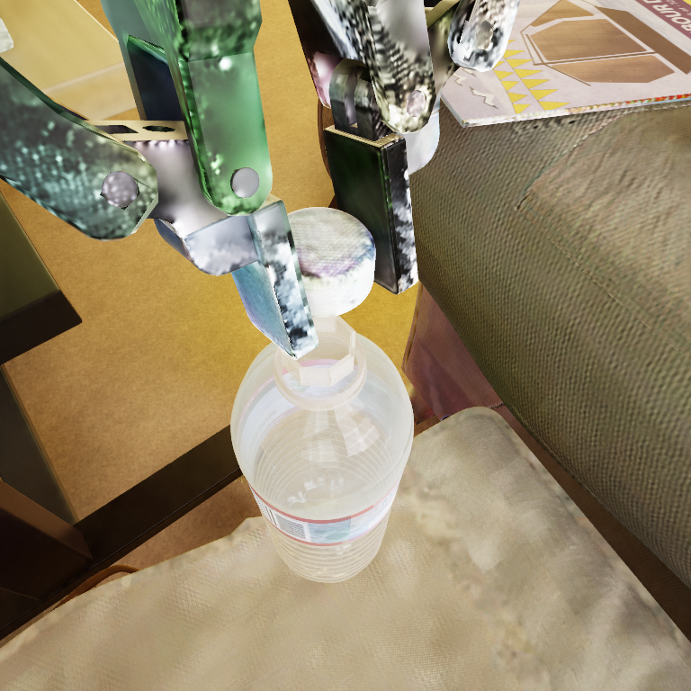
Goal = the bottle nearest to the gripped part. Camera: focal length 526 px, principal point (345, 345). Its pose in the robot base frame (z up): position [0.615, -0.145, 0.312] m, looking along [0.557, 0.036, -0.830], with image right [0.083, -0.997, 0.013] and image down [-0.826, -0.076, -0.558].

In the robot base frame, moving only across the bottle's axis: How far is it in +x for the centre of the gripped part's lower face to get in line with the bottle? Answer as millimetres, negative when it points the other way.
-4.3

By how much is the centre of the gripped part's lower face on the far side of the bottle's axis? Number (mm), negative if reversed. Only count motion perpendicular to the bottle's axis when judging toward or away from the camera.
4.2

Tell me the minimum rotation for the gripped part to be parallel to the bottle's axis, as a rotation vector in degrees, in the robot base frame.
[-1, 0, 0]

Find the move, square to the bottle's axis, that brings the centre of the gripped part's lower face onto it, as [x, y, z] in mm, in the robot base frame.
[-4.3, 0.3, 0.0]

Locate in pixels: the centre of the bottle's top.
(318, 341)

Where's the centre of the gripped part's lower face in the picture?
(319, 274)

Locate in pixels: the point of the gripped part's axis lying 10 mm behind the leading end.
(318, 245)

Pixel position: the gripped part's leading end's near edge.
(321, 318)

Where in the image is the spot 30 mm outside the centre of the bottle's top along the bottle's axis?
(314, 267)

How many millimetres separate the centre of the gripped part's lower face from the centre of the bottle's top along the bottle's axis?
22.8 mm

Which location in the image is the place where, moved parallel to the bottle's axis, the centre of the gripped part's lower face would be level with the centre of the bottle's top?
(321, 328)

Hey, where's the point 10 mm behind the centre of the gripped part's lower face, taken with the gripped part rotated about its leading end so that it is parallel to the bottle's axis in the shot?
(317, 245)
